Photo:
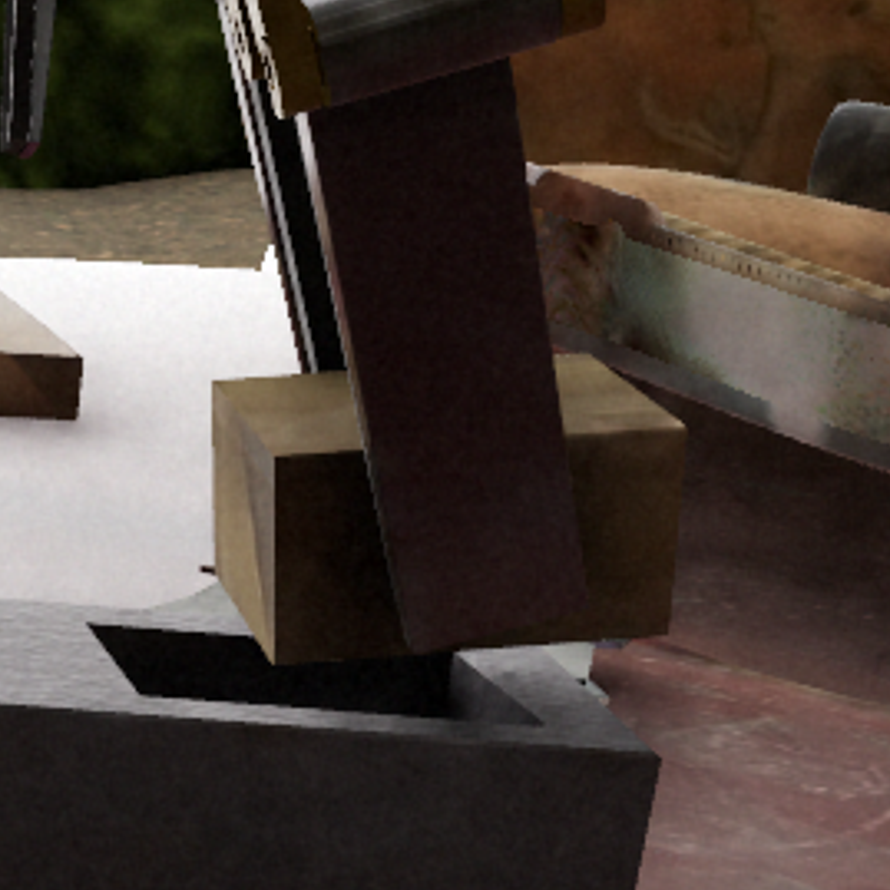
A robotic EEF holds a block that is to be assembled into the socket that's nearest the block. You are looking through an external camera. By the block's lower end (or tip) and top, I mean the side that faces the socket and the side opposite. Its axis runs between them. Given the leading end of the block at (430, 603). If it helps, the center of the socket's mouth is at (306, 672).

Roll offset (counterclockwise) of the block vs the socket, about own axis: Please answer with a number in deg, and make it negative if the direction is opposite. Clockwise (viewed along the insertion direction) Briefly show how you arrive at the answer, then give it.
Across its lower end, its midline runs from (229, 618) to (631, 589)
Matched to the socket, that would run from (230, 619) to (630, 588)
So it's rolled about 1° clockwise
=> -1
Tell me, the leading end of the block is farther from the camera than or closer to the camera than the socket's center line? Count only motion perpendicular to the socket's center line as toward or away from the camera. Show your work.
Lower end at (430, 603), socket at (306, 672)
Gap along the axis ≈ 8.7 mm
Pushed straight in, it lands at (420, 665)
Its miss has a component of 23.7 px farther from the camera
Scale that way ≈ 2.03 px/mm
Offset = 23.7 / 2.03 = 11.7 mm
=> farther
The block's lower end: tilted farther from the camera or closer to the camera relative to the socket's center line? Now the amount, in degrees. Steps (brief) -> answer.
If it were straight, the block would be seen about 76° from end-on
It's seen about 65° from end-on
Its top leans 76 - 65 = 11° closer to the camera, so its lower end points farther from the camera
=> 11 degrees farther
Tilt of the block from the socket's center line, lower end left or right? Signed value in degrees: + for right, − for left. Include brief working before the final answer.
Lower end at (430, 603)
10 mm back along its center line: (433, 534)
If it were straight, that would be at (442, 530)
The difference has a component of 9.1 px left
At about 7.8 px/mm, that's 9.1 / 7.8 = 1.2 mm
Its top leans asin(1.2 / 10) = 7° that way, so its lower end points right
=> 7
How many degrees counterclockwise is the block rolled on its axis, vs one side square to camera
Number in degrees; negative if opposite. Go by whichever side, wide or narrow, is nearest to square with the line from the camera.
14
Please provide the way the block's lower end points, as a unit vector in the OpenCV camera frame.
[0.06, 0.90, 0.44]
